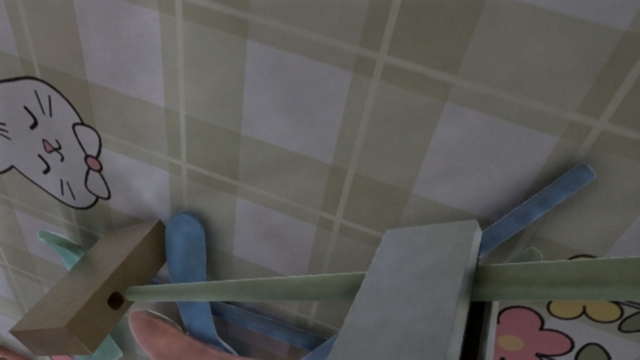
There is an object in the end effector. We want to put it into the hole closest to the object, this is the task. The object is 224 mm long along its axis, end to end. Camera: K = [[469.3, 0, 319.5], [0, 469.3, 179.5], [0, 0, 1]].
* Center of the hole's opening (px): [115, 300]
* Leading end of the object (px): [129, 293]
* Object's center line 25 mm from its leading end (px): [170, 292]
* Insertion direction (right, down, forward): [-0.84, 0.20, 0.51]
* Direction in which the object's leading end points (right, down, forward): [-0.81, 0.15, 0.56]
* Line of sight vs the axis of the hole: 34 deg
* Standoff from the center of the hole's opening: 5 mm
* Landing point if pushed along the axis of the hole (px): [120, 294]
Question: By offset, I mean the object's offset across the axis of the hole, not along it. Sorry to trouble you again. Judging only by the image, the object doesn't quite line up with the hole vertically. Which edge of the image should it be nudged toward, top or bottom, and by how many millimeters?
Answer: Bottom, 2 mm
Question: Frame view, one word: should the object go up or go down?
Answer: down
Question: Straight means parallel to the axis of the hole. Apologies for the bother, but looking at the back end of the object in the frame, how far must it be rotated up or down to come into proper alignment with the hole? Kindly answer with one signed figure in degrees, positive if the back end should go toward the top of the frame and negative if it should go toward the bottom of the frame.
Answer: +3°
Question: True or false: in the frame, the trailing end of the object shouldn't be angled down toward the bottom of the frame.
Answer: True
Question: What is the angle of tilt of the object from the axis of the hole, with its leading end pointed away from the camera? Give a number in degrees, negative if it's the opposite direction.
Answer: 3
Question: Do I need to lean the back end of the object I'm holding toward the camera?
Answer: No.
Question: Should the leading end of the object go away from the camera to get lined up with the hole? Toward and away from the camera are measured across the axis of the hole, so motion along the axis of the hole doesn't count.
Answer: No
